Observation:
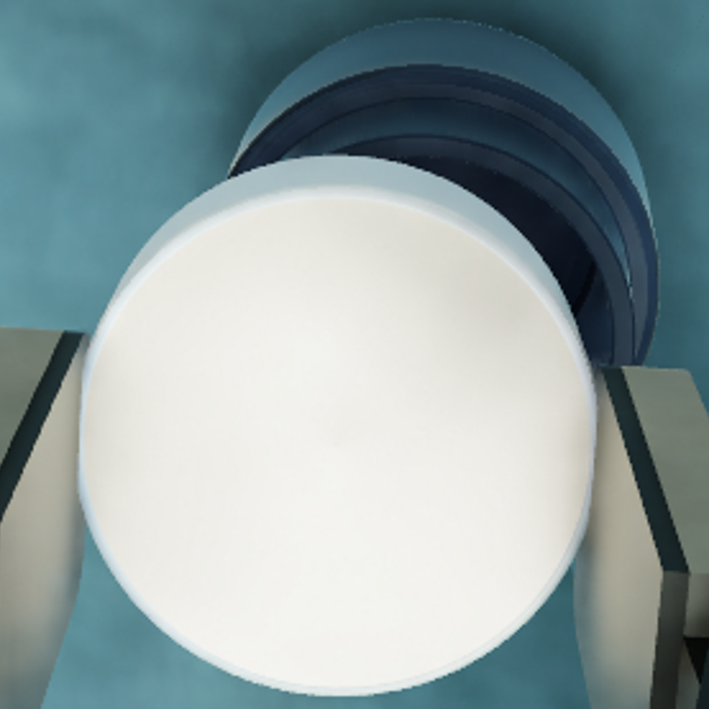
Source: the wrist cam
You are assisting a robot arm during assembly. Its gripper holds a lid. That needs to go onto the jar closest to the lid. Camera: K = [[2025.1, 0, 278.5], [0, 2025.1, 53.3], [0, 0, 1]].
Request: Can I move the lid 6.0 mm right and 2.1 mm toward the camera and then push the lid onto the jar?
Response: No. Tilt the lid's back end 3° left and 8° away from the camera, pivoting on its leading end. Then make that move, and guide it straight on.
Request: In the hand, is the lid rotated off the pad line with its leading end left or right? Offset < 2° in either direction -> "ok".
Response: ok
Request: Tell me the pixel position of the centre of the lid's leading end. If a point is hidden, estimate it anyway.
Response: [338, 398]
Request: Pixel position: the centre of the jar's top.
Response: [422, 336]
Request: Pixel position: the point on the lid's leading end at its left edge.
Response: [94, 358]
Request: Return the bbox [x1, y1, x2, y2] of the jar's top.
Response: [214, 134, 635, 527]
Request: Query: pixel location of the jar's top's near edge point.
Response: [456, 135]
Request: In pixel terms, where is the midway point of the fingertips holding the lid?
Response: [333, 496]
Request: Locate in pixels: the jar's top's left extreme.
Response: [213, 300]
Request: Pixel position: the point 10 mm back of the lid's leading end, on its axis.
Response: [335, 438]
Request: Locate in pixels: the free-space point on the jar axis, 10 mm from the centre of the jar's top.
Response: [416, 384]
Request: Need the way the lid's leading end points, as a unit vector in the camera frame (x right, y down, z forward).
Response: [0.05, -0.14, 0.99]
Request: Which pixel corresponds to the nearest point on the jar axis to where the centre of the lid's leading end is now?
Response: [416, 387]
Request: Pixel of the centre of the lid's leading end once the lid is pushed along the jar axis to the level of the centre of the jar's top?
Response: [349, 346]
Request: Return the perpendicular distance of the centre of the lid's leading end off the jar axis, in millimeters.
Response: 6.4 mm
